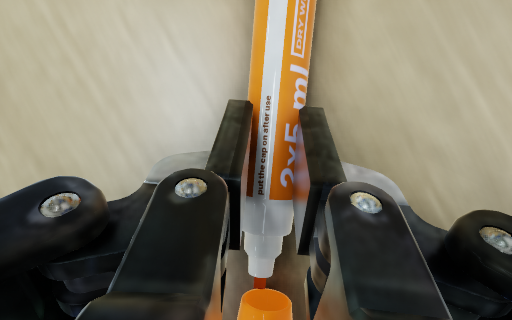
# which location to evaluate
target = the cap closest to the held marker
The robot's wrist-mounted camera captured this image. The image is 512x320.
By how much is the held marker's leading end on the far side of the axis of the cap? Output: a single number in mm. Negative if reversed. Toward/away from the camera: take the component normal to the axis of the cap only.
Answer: 1.9
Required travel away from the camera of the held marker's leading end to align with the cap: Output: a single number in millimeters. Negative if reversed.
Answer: -1.9
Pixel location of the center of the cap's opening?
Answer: (266, 299)
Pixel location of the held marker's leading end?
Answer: (258, 291)
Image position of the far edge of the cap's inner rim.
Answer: (267, 289)
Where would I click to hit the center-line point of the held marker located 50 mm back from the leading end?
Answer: (273, 127)
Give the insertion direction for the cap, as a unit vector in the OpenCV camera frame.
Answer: [-0.09, 1.00, 0.02]
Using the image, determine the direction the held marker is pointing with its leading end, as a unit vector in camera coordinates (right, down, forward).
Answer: [-0.09, 1.00, 0.02]
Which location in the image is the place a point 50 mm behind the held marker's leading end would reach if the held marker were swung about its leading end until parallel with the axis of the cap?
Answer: (273, 127)
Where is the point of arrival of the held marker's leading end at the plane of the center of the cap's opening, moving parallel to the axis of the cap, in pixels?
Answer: (258, 295)
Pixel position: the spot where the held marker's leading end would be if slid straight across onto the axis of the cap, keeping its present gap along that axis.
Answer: (267, 295)
